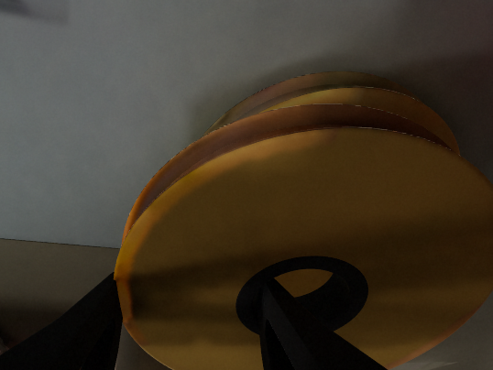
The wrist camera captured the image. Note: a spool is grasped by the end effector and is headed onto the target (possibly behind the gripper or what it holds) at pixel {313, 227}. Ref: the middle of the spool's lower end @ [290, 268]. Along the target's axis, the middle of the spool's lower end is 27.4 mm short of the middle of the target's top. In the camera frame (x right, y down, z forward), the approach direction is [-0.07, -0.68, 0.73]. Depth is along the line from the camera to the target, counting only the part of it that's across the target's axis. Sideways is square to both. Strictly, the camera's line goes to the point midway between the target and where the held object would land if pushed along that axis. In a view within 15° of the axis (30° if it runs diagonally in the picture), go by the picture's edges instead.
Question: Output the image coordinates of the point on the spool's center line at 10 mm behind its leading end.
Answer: [296, 289]
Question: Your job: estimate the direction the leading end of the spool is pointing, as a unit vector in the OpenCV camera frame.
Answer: [-0.01, -0.61, 0.79]
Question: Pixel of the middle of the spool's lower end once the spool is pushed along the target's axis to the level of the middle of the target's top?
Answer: [273, 217]
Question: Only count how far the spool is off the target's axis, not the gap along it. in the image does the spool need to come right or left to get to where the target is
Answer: right
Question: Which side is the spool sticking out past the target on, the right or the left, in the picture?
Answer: left
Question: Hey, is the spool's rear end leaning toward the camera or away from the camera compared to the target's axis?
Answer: Toward
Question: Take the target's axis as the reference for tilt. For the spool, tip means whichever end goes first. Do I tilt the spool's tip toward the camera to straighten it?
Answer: Yes.
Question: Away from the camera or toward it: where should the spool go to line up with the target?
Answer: Away from it
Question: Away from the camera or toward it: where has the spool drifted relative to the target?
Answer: Toward it
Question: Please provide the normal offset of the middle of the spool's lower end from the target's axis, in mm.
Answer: 21
